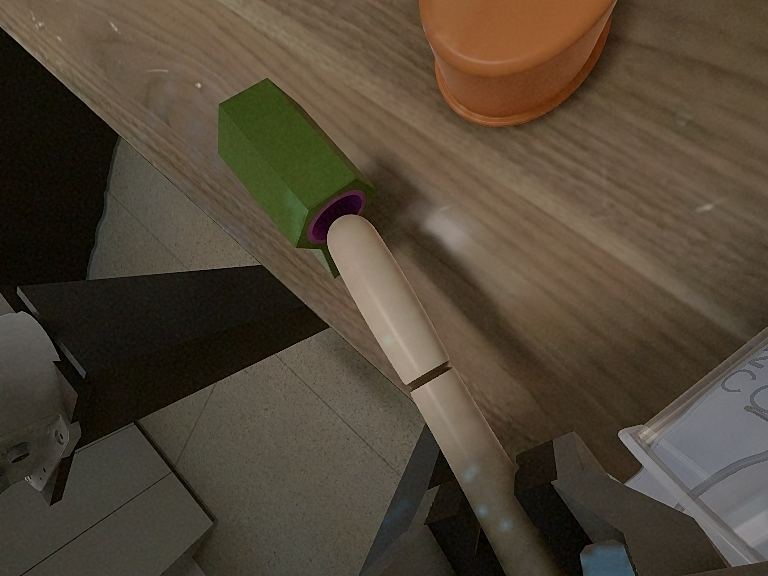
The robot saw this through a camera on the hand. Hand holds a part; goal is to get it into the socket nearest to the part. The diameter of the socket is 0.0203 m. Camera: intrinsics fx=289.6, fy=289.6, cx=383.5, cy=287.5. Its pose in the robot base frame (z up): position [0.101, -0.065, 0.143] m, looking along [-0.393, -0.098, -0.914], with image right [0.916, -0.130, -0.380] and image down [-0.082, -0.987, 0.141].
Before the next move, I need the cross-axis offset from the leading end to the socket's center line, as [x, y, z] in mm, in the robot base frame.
[-0.3, -0.2, -0.1]
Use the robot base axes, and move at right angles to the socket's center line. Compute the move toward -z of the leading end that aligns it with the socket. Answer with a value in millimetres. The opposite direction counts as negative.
0
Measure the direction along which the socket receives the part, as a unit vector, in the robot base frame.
[-0.58, 0.81, 0.00]
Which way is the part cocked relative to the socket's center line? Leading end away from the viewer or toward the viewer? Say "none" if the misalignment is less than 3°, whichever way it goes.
away
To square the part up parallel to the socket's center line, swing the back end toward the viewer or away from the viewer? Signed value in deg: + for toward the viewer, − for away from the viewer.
-12
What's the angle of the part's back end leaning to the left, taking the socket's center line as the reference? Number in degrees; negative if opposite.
9
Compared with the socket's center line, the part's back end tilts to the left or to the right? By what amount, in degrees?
left, 9°
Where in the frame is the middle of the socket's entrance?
x=337, y=218
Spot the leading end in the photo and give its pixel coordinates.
x=341, y=221
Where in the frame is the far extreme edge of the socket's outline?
x=345, y=227
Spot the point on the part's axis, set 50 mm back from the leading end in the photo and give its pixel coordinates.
x=419, y=357
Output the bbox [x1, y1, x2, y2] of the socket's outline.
[312, 194, 361, 240]
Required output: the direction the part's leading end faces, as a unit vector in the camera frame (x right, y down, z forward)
[-0.47, -0.82, 0.33]
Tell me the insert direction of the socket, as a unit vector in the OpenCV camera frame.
[-0.64, -0.75, 0.15]
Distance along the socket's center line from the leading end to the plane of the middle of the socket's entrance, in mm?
2 mm
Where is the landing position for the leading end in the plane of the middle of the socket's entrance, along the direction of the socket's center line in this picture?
x=338, y=217
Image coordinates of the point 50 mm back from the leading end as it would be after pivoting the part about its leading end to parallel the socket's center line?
x=443, y=340
